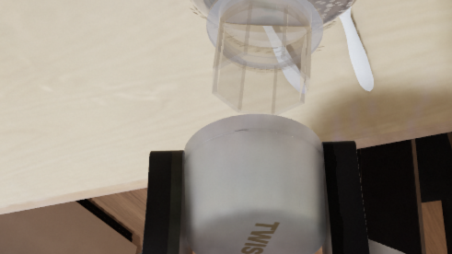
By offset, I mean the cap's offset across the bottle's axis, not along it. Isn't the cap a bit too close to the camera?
Yes
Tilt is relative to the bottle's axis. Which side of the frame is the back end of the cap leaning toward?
Right
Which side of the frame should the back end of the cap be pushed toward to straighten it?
Left
